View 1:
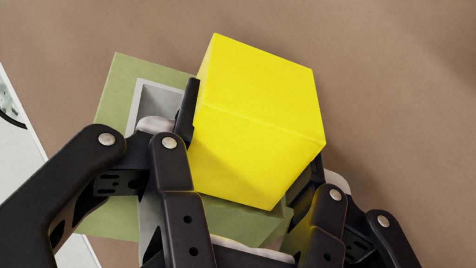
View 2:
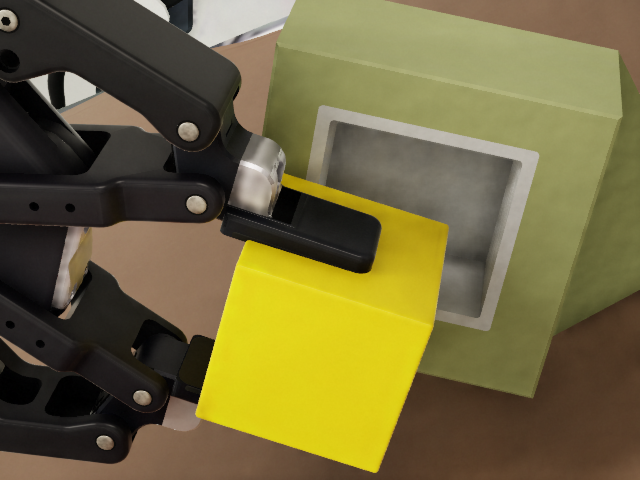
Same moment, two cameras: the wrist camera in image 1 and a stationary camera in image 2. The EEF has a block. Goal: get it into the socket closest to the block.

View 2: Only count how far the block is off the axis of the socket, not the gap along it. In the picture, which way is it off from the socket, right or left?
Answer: left
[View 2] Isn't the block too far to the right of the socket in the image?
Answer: No
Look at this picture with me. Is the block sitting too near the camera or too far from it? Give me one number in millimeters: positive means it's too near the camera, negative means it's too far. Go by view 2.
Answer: -18.7 mm
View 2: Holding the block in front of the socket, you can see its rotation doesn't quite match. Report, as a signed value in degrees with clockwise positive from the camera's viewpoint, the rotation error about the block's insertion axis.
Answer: +6 degrees
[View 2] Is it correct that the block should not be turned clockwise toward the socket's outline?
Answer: Yes
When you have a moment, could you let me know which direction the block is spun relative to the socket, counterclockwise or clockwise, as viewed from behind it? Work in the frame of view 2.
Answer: Clockwise
